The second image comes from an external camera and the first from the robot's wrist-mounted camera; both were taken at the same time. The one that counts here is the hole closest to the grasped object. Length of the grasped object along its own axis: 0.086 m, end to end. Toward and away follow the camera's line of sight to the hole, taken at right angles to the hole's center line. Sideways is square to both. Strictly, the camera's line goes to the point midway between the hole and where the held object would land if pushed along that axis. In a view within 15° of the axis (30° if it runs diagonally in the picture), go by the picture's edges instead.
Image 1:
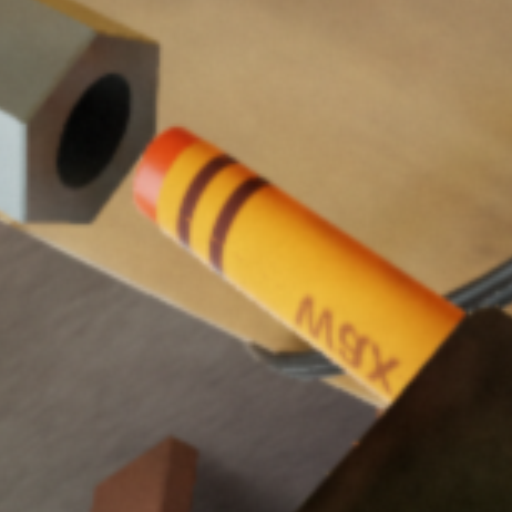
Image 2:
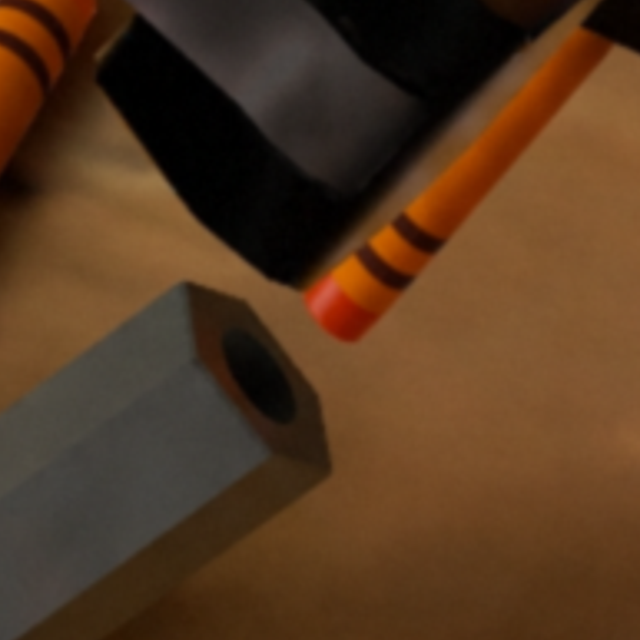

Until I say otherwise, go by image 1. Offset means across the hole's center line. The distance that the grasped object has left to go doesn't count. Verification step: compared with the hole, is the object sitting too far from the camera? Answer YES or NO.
NO

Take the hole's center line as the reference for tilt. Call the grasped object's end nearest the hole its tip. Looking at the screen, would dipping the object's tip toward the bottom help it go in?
Yes

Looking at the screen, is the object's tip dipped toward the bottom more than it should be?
No

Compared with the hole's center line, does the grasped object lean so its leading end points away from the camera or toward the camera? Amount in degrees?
12 degrees away

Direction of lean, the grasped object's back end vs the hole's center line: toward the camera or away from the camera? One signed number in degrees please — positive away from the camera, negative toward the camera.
-12
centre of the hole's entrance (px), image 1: (94, 131)
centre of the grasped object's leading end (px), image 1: (159, 166)
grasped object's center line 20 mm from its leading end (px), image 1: (302, 268)
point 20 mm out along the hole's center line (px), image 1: (256, 220)
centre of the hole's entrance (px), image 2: (259, 375)
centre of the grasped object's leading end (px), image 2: (329, 316)
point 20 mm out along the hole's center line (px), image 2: (429, 252)
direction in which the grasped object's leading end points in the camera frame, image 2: [-0.60, 0.71, 0.37]
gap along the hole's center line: 8.7 mm
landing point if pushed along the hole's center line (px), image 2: (255, 370)
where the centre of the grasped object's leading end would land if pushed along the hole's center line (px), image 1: (91, 129)

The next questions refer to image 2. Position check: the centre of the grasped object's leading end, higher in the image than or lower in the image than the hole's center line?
higher

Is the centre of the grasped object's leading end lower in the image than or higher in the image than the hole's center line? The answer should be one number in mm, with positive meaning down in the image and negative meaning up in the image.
-0.6
